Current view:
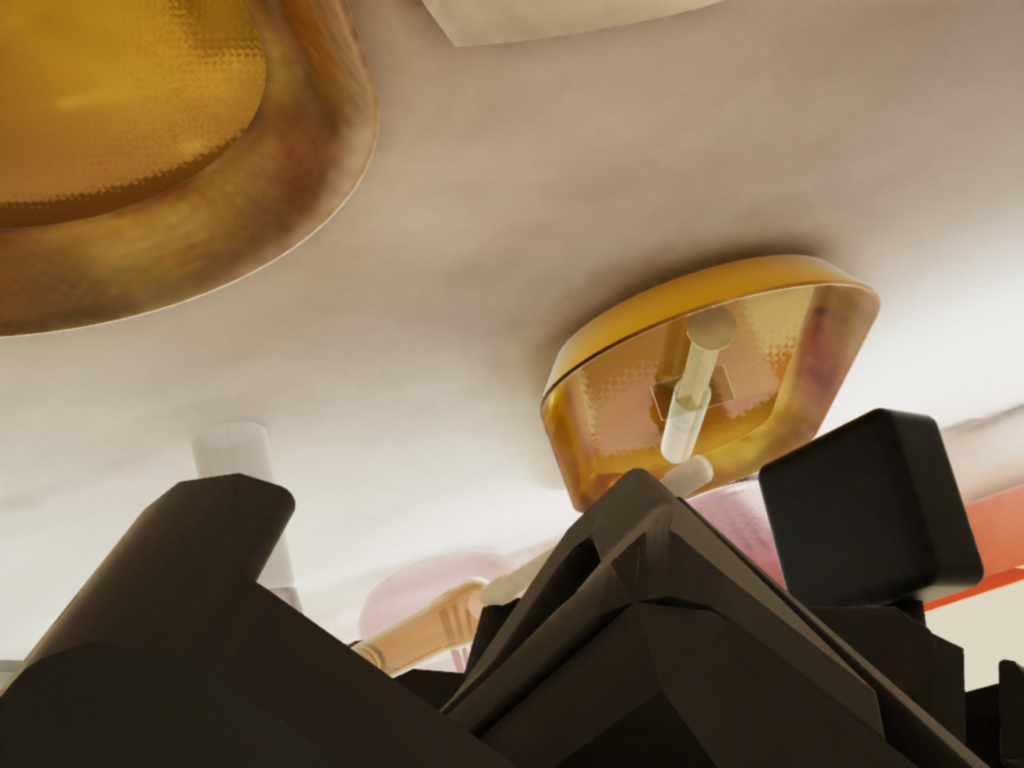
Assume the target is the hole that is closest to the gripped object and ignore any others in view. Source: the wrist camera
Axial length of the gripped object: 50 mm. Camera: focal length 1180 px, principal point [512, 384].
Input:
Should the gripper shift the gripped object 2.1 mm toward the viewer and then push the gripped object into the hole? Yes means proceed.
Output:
Yes. It's already straight, so go ahead.
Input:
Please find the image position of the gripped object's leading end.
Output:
[490, 598]
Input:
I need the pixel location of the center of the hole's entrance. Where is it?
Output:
[480, 606]
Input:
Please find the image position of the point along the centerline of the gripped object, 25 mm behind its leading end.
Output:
[584, 540]
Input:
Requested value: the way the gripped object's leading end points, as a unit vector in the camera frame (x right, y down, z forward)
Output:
[-0.54, 0.45, 0.71]
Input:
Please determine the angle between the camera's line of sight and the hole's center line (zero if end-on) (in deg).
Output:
37
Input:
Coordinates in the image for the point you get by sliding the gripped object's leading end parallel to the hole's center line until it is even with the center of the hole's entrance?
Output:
[489, 598]
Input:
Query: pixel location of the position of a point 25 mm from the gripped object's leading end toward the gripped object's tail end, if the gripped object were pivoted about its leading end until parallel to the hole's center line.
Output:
[583, 538]
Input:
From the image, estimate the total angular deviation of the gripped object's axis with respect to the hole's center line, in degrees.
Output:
1
